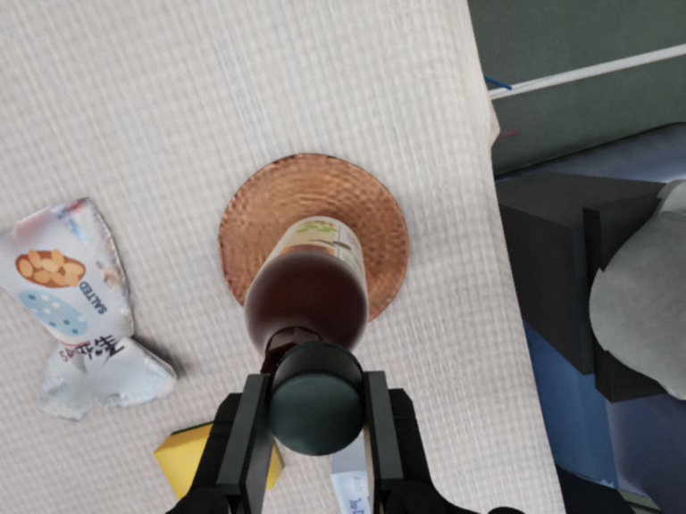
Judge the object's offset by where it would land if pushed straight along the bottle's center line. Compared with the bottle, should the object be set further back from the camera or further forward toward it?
Further back

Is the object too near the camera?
Yes

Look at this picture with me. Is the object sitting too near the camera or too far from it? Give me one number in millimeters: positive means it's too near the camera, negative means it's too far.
+6.7 mm

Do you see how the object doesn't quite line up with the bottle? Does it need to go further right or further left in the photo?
It needs to go further left.

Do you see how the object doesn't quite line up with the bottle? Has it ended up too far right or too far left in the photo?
It's ended up too far right.
